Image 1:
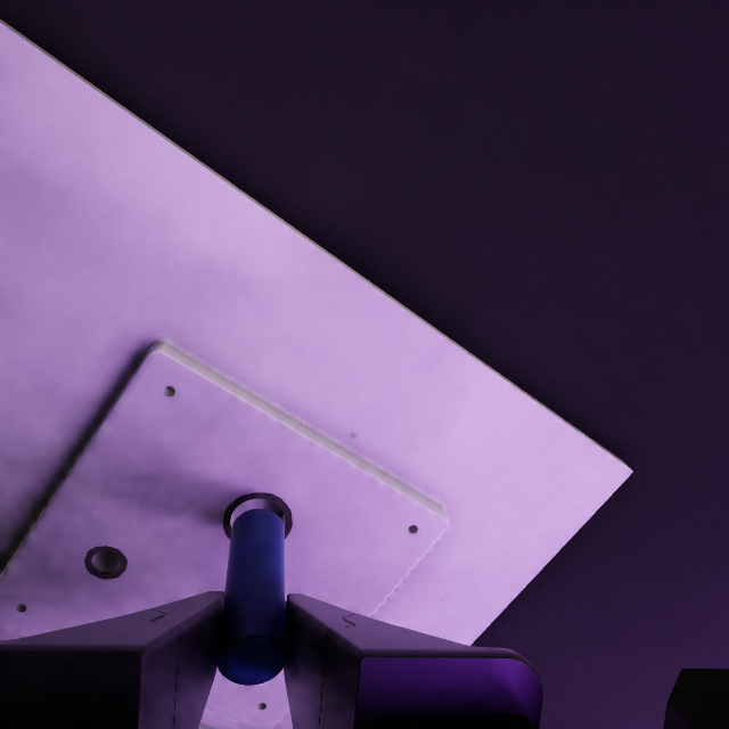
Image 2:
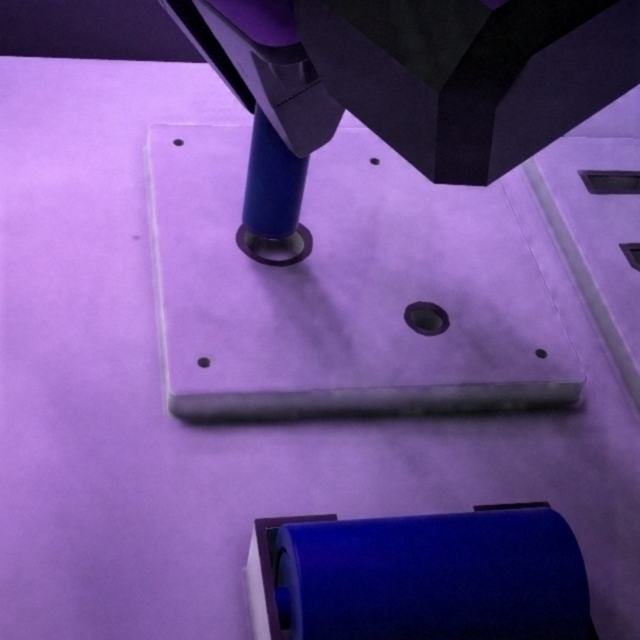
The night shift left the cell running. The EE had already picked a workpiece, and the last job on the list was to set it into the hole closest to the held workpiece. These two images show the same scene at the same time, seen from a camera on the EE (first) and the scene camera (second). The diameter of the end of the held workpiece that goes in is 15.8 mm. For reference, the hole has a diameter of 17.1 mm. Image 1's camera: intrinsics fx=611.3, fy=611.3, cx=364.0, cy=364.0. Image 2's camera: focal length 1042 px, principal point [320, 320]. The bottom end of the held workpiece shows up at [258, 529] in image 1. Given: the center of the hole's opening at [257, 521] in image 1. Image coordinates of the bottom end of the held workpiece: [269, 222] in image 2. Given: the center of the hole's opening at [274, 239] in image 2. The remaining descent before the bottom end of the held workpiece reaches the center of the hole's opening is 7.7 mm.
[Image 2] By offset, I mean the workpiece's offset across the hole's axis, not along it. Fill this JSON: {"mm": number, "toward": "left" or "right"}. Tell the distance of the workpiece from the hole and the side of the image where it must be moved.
{"mm": 2, "toward": "right"}
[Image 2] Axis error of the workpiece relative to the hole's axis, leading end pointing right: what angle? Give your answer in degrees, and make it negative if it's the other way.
0
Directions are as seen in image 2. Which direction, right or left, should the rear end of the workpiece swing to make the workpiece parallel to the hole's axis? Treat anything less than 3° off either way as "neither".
neither
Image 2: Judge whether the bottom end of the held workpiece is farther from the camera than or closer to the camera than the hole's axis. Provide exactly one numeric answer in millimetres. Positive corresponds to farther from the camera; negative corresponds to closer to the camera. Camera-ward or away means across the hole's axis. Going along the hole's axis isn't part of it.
-2
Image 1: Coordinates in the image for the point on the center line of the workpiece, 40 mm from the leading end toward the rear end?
[253, 631]
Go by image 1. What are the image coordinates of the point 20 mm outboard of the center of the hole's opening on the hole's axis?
[255, 563]
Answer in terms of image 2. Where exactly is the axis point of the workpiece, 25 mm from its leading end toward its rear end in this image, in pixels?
[281, 148]
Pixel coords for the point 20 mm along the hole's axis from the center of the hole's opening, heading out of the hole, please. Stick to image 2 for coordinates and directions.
[283, 184]
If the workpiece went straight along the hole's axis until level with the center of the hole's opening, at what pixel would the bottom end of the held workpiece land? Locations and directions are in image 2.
[266, 242]
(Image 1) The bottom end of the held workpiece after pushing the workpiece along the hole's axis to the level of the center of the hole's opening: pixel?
[259, 514]
